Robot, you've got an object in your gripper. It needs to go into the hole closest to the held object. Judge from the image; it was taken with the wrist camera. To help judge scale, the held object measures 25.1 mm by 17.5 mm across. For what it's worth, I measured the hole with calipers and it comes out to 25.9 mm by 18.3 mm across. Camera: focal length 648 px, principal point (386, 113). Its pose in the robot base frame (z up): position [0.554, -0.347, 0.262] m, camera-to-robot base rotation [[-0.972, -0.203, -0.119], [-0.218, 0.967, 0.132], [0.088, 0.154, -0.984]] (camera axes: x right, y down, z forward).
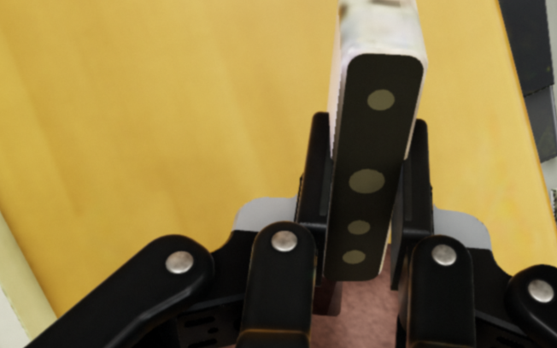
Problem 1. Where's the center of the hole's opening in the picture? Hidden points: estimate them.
(313, 278)
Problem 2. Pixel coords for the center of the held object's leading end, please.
(347, 246)
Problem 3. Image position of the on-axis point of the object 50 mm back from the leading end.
(366, 122)
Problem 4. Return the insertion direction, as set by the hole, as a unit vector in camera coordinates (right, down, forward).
[-0.23, 0.80, 0.55]
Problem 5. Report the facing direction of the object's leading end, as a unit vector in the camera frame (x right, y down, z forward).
[-0.13, 0.73, 0.67]
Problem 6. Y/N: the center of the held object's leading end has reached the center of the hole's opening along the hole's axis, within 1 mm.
No
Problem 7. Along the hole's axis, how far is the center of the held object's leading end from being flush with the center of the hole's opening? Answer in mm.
16.9 mm
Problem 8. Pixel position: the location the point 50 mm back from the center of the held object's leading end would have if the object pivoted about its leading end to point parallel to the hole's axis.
(388, 106)
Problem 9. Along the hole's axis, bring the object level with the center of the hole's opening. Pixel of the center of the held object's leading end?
(335, 284)
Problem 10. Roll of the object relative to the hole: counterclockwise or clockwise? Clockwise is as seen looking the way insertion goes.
Counterclockwise
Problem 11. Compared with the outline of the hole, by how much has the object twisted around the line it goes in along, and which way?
Anticlockwise, 6.7°.
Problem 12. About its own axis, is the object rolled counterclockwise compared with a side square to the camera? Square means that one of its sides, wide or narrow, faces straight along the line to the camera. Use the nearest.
Yes
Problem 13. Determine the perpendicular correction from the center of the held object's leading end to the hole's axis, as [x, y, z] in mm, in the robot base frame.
[7.1, -0.3, -0.7]
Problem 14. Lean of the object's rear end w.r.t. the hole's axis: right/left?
Left
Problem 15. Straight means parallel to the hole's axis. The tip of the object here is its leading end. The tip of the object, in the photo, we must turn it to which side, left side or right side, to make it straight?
left
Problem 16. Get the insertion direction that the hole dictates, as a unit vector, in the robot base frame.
[0.00, 0.90, -0.44]
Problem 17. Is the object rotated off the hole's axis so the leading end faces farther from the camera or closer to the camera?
Farther
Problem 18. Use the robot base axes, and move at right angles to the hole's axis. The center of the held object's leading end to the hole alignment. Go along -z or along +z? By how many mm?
-z, 0.7 mm
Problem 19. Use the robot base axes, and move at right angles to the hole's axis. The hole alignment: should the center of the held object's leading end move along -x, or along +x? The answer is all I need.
+x
